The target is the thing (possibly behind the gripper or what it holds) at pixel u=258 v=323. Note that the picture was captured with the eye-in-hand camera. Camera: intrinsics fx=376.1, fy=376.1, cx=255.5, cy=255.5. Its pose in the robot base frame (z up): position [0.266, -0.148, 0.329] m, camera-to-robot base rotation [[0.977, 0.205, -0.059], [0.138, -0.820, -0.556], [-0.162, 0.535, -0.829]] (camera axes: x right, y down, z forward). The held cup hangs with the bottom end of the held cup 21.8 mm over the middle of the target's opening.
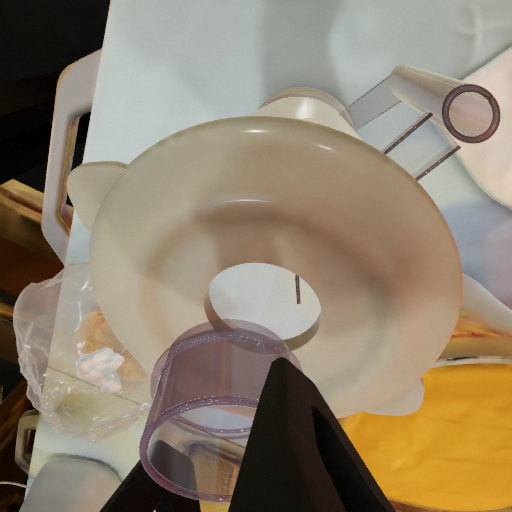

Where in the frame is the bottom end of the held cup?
(229, 368)
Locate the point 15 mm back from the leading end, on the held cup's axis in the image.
(227, 408)
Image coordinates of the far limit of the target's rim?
(238, 398)
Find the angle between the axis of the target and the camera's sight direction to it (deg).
44
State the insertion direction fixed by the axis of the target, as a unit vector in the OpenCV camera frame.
[0.16, -0.54, 0.83]
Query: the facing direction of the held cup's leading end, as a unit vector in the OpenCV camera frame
[-0.03, -0.50, 0.86]
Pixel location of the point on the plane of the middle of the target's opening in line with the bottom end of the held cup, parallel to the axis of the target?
(242, 321)
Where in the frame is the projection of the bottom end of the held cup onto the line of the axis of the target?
(247, 371)
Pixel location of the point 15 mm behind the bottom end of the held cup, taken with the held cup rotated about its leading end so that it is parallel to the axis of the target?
(217, 409)
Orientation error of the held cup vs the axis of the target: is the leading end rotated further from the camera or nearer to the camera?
further
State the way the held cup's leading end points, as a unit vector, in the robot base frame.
[-0.18, -0.07, -0.98]
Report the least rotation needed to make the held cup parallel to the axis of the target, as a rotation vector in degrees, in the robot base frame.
[4, -11, 0]
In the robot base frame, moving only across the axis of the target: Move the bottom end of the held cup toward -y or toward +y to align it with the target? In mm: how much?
1 mm +y
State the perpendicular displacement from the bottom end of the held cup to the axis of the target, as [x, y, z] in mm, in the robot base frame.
[5.8, 0.6, 0.0]
